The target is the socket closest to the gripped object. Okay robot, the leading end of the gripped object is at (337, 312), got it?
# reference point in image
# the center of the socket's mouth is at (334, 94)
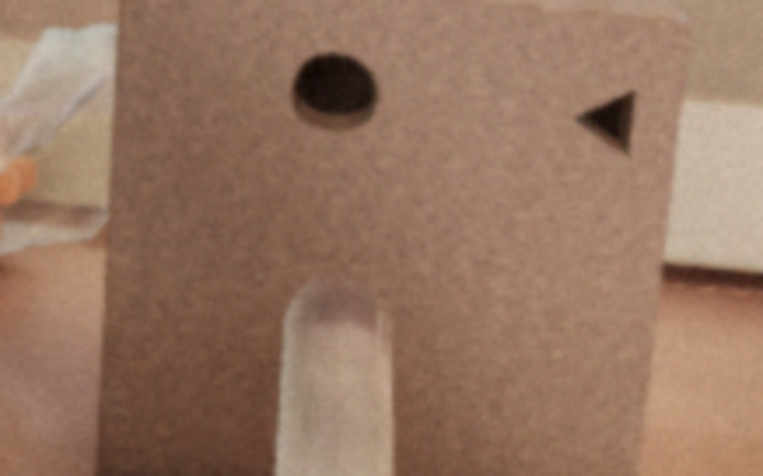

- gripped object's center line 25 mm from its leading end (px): (334, 429)
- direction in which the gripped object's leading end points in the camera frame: [-0.06, -0.59, 0.81]
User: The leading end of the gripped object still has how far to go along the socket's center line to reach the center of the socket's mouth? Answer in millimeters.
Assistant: Unclear from nearly end-on: probably 126 to 171 mm. A side view would settle it.
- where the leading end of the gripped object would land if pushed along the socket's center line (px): (352, 123)
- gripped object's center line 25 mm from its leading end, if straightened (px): (333, 363)
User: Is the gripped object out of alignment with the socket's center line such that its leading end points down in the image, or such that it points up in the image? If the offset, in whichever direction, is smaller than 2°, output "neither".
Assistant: up
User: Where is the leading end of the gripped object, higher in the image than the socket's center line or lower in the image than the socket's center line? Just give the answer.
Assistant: lower
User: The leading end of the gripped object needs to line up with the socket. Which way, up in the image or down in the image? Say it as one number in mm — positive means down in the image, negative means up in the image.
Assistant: -5
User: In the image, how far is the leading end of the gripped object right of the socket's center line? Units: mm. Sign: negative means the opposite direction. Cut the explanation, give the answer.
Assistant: 3
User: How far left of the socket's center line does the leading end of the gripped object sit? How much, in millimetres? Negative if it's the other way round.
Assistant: -3
